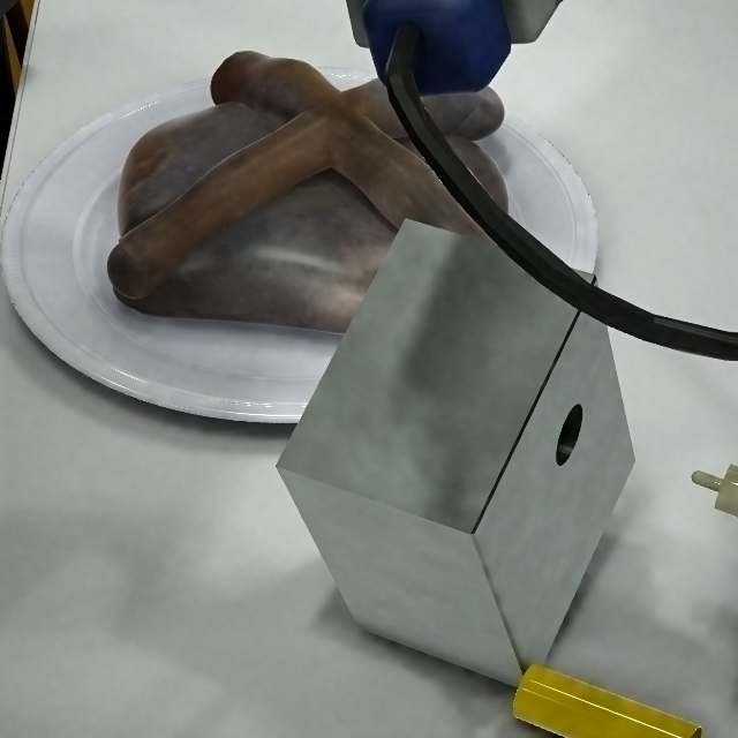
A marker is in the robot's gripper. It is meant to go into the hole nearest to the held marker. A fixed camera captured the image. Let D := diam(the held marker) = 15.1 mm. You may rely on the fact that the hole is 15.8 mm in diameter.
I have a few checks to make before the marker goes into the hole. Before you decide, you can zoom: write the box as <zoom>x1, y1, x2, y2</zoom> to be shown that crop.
<zoom>498, 310, 738, 550</zoom>
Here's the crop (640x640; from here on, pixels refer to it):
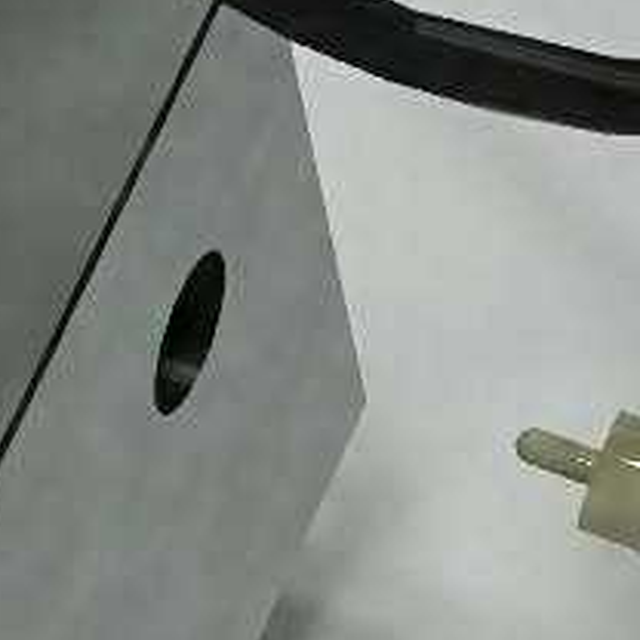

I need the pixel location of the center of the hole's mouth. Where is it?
(190, 332)

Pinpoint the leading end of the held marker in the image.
(516, 440)

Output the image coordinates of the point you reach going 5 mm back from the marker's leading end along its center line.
(569, 459)

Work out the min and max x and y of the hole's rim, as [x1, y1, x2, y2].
[154, 250, 225, 415]

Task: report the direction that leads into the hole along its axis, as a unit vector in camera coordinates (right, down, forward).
[-0.88, -0.29, 0.37]

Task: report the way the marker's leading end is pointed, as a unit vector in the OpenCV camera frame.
[-0.91, -0.34, 0.24]

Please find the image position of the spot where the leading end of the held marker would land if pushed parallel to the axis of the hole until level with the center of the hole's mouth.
(192, 333)

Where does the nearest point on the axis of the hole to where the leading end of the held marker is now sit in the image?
(514, 439)

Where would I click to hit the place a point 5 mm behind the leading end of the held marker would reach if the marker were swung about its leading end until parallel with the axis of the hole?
(569, 457)

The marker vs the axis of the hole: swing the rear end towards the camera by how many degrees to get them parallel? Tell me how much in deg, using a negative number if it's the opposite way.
8

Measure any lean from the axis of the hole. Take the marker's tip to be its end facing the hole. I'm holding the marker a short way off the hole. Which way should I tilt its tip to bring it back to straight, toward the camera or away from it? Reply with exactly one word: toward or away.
away

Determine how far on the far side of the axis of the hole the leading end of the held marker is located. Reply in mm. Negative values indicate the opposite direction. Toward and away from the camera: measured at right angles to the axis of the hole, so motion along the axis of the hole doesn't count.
1

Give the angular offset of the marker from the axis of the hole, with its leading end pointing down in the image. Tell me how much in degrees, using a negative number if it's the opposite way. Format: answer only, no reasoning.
-2

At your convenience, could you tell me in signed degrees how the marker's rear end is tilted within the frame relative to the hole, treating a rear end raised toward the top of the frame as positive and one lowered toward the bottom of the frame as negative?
-2°
